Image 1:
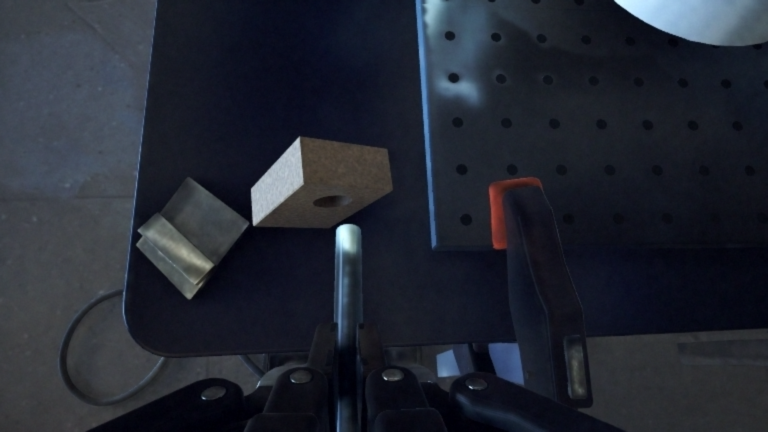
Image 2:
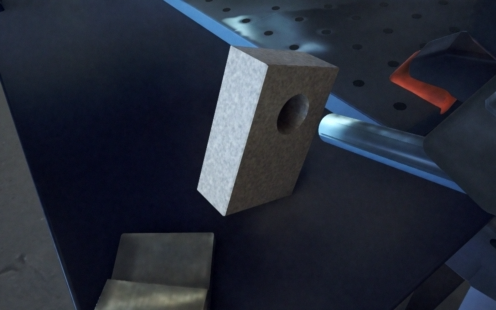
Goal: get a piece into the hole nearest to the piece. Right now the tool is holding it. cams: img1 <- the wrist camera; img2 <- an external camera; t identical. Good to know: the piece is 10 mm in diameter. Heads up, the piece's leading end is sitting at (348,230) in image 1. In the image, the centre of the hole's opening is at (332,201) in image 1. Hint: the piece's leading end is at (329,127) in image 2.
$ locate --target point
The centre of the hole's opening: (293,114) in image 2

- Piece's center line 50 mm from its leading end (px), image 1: (348,353)
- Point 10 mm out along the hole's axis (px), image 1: (334,225)
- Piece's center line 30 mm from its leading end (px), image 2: (402,150)
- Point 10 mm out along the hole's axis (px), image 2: (314,127)
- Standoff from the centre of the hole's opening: 12.0 mm
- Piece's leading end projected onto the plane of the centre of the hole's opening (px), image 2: (303,112)
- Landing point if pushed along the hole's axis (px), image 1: (345,202)
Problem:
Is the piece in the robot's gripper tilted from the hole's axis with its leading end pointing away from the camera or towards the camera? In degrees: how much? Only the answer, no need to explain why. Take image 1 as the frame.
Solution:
Away, 21°
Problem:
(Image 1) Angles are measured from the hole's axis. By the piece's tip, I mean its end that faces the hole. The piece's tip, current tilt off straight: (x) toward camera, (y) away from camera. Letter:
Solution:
y
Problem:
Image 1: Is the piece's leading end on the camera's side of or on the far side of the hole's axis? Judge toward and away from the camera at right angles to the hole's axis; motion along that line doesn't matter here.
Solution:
Far side
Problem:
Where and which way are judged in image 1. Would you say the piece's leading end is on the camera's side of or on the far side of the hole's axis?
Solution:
Far side
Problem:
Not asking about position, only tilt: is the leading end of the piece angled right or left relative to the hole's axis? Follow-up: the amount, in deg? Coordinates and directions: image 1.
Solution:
Right, 6°
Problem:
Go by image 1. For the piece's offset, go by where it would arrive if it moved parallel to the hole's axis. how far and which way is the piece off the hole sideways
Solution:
5.2 mm right
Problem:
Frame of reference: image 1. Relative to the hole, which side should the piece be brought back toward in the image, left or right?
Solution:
Left
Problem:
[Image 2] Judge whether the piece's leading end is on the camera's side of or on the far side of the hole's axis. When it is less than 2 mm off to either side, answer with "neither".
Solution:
Far side
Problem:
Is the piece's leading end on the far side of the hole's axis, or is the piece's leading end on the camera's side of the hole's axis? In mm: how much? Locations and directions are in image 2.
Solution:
Far side, 5.1 mm
